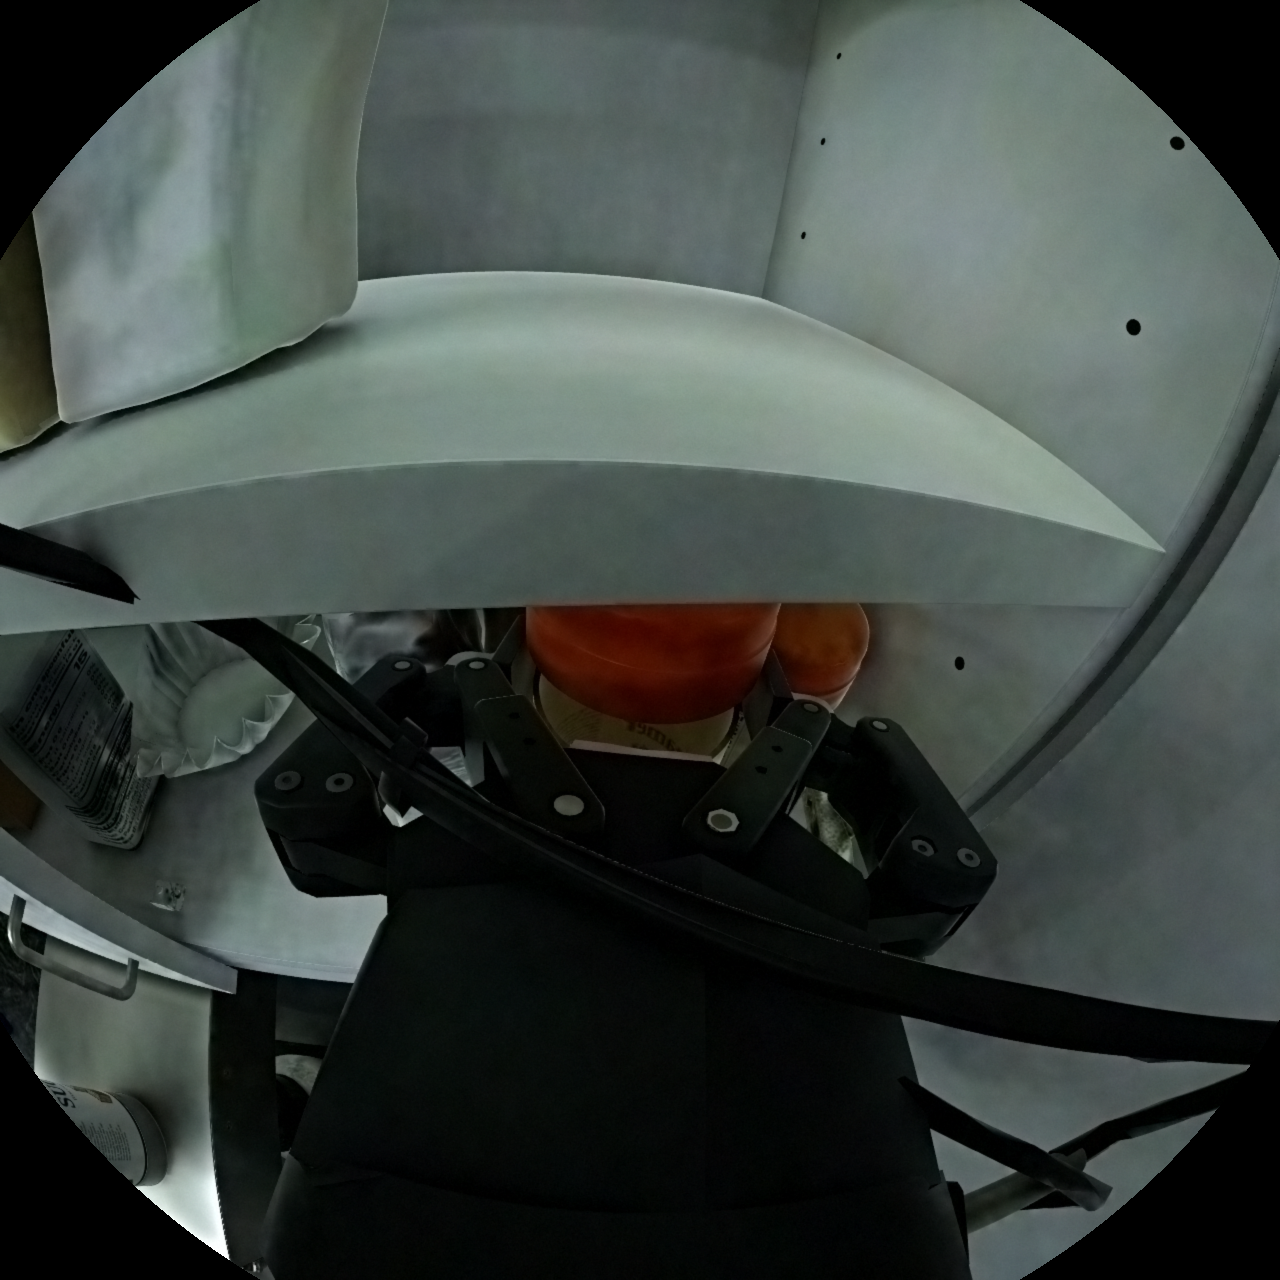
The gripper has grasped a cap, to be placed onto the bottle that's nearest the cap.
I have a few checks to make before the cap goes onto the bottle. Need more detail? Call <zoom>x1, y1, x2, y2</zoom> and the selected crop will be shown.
<zoom>470, 410, 860, 800</zoom>
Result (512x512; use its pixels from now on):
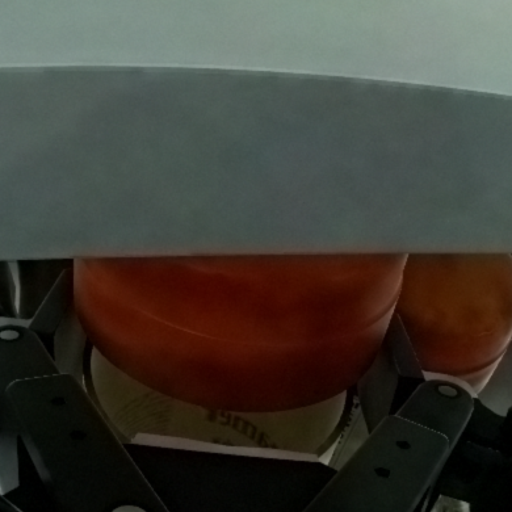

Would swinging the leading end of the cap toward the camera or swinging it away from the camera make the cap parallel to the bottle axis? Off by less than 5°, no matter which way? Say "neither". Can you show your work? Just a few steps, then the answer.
If it were straight, the cap would be seen about 47° from end-on
It's seen about 54° from end-on
Its top leans 54 - 47 = 7° away from the camera, so its leading end points toward the camera
=> Away

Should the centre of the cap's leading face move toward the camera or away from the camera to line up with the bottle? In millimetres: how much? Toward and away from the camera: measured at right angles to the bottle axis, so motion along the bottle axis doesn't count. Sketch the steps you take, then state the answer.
Leading end at (230, 297), bottle at (219, 363)
Gap along the axis ≈ 16.3 mm
Pushed straight on, it lands at (221, 343)
Its miss has a component of 20.1 px away from the camera
Scale that way ≈ 2.94 px/mm
Offset = 20.1 / 2.94 = 6.8 mm
=> Toward, 6.8 mm
